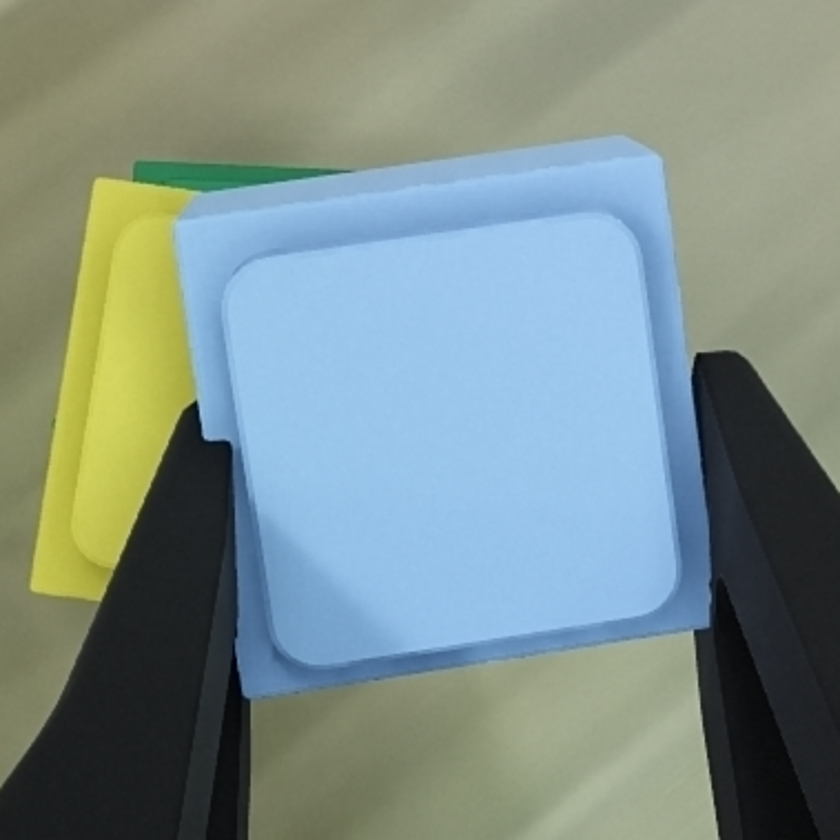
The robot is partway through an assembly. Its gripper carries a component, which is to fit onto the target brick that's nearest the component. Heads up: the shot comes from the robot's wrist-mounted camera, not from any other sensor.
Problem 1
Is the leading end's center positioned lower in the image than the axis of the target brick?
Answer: no
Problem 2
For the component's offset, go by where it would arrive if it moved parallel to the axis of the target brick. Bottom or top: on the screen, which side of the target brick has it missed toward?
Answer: top
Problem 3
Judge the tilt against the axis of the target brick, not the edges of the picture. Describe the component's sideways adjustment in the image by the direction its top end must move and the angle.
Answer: Right, 2°
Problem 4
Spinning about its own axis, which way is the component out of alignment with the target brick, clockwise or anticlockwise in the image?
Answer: It's out anticlockwise.
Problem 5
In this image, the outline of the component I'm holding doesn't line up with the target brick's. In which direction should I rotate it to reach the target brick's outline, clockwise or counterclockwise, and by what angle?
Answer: Clockwise, 16°.
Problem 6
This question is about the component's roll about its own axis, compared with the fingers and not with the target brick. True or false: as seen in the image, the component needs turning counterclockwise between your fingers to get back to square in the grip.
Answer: False
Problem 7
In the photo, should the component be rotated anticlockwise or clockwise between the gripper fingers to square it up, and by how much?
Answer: It should be rotated 6° clockwise between the fingers.
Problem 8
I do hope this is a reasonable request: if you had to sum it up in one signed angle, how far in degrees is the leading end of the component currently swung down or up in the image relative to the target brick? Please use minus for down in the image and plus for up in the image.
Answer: +13°
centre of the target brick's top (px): (271, 406)
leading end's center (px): (440, 378)
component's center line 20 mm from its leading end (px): (452, 430)
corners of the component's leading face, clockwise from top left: (190, 193), (626, 133), (681, 556), (254, 621)
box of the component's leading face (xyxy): [190, 133, 681, 621]
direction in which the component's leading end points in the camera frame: [-0.10, -0.10, 0.99]
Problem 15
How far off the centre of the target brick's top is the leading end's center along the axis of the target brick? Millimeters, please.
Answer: Hard to tell from nearly end-on: roughly 0 to 13 mm. A look from the side would help.
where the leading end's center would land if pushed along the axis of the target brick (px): (434, 381)
